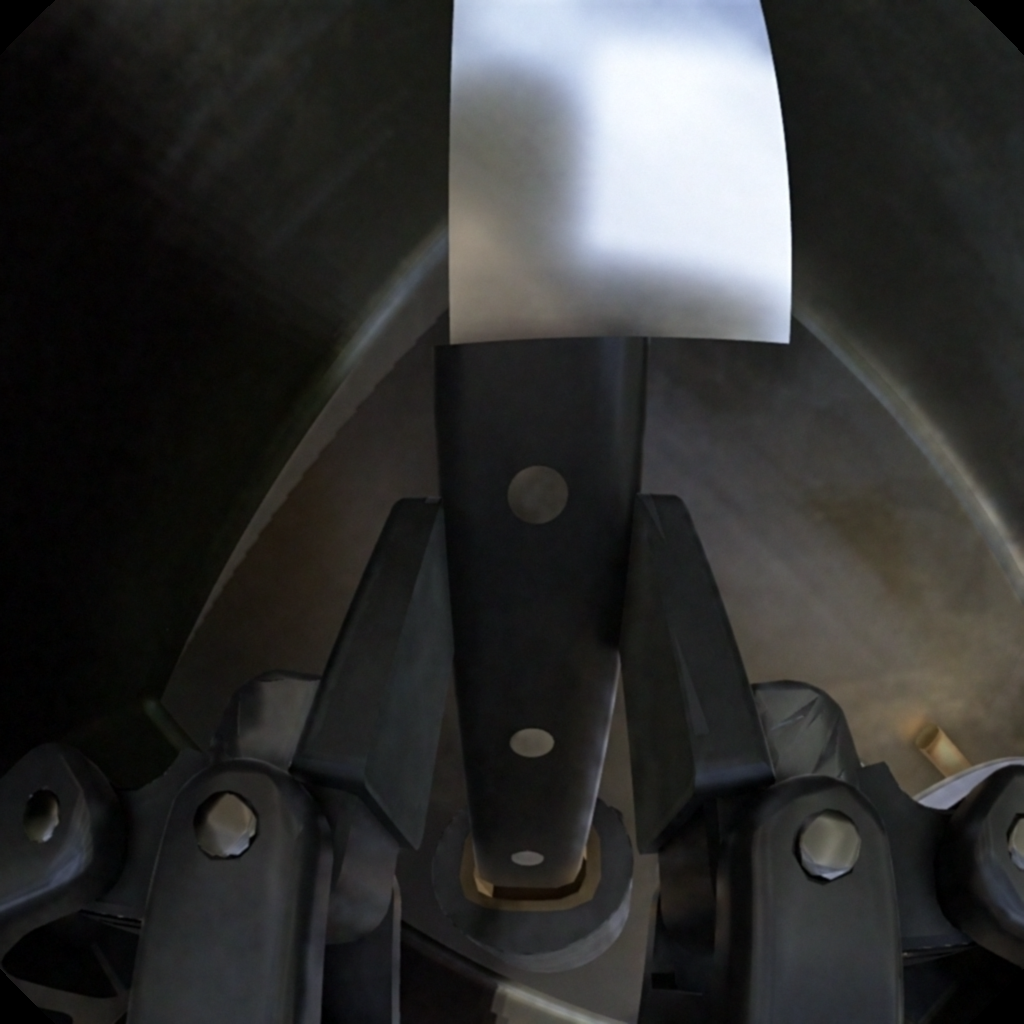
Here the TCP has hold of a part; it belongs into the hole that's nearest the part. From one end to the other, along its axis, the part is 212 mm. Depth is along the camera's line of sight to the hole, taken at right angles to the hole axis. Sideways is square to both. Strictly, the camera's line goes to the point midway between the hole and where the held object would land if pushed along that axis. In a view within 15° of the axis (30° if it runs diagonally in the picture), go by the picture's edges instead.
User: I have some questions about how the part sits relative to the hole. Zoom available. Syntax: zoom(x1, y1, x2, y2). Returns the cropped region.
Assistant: zoom(280, 600, 690, 1010)
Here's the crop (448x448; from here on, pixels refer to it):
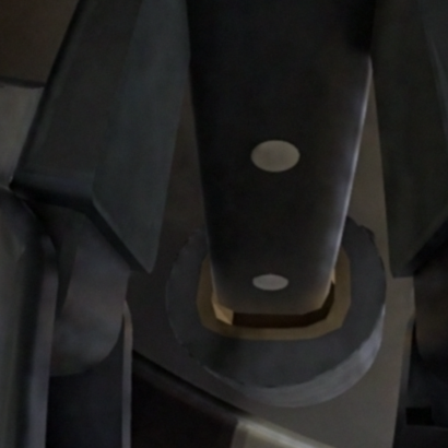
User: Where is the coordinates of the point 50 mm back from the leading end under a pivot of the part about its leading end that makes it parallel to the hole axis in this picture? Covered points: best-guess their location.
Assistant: (225, 172)
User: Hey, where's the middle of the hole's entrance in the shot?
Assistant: (273, 285)
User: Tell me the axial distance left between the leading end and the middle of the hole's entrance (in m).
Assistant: 0.0042 m
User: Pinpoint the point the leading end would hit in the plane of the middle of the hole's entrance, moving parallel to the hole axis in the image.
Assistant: (274, 284)
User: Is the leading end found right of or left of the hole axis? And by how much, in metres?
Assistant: right, 0.0004 m
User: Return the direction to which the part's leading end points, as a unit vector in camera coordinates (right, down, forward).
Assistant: [0.02, 0.93, 0.35]
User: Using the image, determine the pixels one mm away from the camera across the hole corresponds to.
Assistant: 3.6
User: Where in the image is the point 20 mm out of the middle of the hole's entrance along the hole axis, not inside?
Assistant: (259, 255)
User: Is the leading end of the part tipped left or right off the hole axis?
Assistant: left
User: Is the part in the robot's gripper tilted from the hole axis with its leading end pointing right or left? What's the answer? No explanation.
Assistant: left
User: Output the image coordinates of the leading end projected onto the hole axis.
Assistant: (270, 279)
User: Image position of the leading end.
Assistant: (271, 278)
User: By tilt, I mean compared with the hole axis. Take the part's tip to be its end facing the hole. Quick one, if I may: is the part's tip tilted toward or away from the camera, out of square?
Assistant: Toward
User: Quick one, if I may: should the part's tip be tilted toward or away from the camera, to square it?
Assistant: Away
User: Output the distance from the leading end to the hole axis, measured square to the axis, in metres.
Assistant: 0.0004 m
